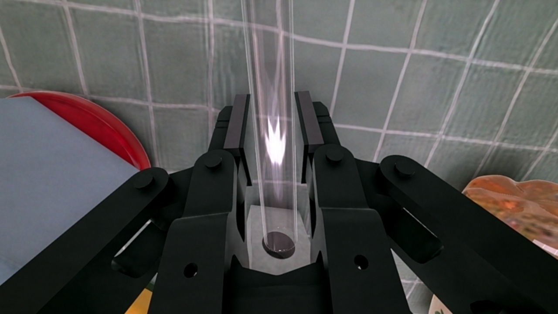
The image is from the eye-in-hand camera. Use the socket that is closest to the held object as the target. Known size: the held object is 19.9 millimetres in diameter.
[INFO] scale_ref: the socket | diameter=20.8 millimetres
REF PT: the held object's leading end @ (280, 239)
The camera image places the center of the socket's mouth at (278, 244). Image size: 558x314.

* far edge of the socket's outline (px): (282, 232)
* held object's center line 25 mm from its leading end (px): (278, 204)
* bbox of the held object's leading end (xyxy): [264, 227, 297, 252]
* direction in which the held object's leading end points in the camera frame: [0.05, 0.93, 0.37]
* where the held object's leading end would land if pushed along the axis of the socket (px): (279, 243)
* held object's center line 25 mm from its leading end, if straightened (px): (291, 206)
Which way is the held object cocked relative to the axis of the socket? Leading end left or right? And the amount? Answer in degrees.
17 deg right
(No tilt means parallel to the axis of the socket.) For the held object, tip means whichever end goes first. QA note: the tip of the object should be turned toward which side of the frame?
Left
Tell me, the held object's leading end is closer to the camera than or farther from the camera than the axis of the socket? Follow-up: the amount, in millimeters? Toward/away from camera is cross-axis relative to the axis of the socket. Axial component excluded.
1 mm farther
